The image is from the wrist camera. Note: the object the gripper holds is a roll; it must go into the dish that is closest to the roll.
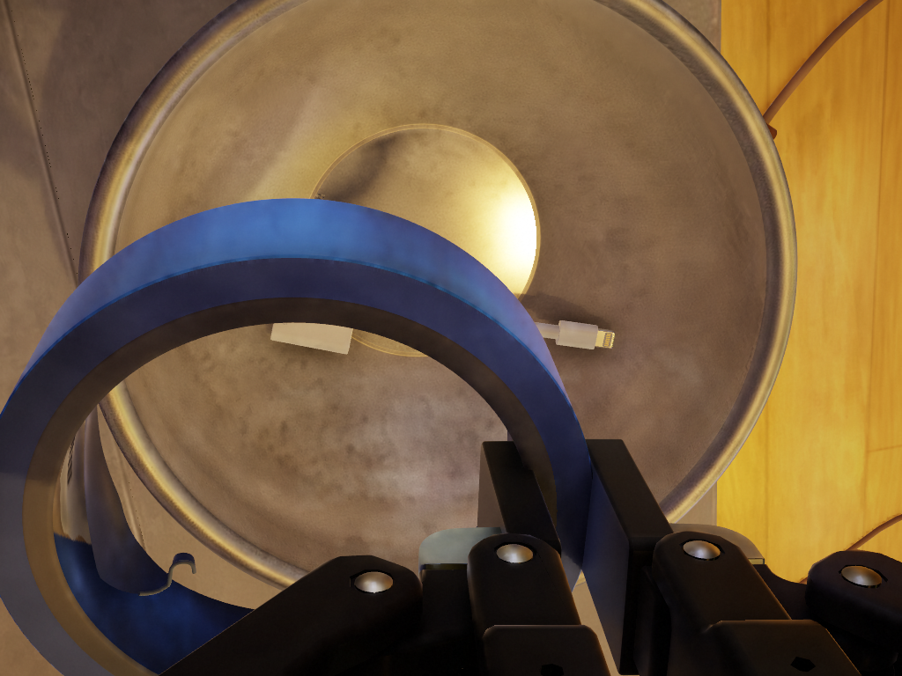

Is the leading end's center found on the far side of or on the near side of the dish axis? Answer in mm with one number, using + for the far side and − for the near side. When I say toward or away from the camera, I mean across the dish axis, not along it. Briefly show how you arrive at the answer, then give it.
Leading end at (302, 452), dish at (453, 323)
Gap along the axis ≈ 94.1 mm
Pushed straight in, it lands at (302, 284)
Its miss has a component of 68.2 px to the near side
Scale that way ≈ 3.48 px/mm
Offset = 68.2 / 3.48 = 19.6 mm
So: -19.6
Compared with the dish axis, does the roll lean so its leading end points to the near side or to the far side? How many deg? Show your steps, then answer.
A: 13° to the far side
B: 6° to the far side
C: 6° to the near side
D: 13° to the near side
If it were straight, the roll would be seen about 28° from end-on
It's seen about 34° from end-on
Its tail end leans 34 - 28 = 6° to the far side, so its leading end points to the near side
So: C
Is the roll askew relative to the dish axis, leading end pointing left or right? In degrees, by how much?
2° right
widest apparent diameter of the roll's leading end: 543 px
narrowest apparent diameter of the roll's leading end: 452 px
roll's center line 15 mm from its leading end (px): (300, 502)
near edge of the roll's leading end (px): (235, 202)
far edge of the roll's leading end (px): (354, 646)
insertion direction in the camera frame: [-0.13, -0.37, 0.92]
